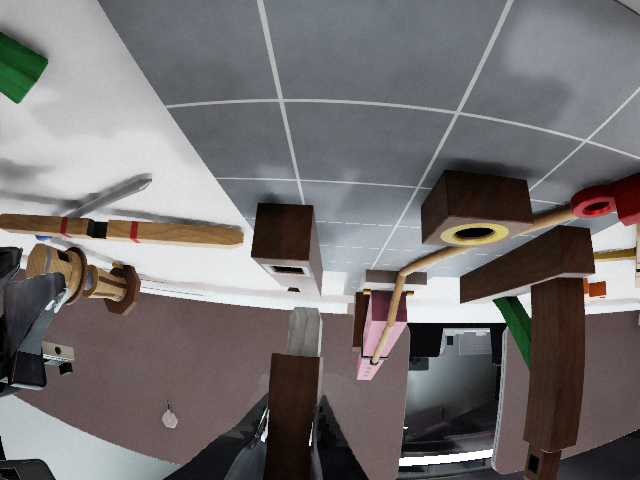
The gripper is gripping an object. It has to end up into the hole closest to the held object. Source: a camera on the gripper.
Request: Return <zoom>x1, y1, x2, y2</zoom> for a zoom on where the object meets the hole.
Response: <zoom>210, 220, 420, 430</zoom>
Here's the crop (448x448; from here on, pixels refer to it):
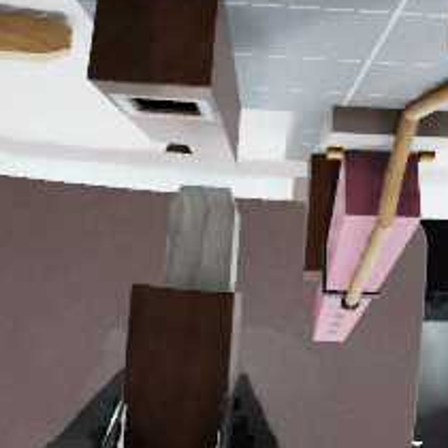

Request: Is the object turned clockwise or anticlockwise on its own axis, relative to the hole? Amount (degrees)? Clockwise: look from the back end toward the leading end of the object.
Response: 2° anticlockwise

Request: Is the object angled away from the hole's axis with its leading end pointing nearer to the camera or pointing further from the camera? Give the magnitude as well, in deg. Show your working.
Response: Leading end at (208, 190)
30 mm back along its center line: (194, 376)
If it were straight, that would be at (194, 374)
The difference has a component of 2.9 px nearer to the camera
At about 1.28 px/mm, that's 2.9 / 1.28 = 2.3 mm
Its back end leans asin(2.3 / 30) = 4° that way, so its leading end points further from the camera
So: 4° further

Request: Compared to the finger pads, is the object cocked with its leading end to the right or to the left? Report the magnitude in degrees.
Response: 0°

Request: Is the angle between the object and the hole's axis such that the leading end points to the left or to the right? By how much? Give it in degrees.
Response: 0°

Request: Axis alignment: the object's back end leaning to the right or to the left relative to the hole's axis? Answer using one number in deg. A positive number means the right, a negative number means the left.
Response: 0

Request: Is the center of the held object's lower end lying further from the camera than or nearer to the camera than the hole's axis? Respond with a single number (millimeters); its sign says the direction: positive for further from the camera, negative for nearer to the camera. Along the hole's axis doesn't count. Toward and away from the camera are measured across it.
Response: -1.9

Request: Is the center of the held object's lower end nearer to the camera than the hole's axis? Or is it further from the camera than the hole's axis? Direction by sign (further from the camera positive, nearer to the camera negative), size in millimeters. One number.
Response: -1.9

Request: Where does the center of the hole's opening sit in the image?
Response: (164, 108)

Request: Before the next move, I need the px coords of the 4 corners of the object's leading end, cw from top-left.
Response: (177, 183), (232, 187), (236, 196), (186, 193)

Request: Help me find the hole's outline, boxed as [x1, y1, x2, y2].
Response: [123, 97, 201, 117]

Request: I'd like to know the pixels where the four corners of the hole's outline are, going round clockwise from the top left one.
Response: (123, 97), (194, 102), (201, 117), (138, 113)

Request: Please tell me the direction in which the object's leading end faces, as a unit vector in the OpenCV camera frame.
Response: [0.07, -0.93, 0.35]

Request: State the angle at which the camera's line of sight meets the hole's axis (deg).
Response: 80

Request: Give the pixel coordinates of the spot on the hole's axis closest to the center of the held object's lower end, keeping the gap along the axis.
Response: (157, 186)

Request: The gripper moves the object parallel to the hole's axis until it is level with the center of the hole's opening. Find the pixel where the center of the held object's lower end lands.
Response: (214, 110)
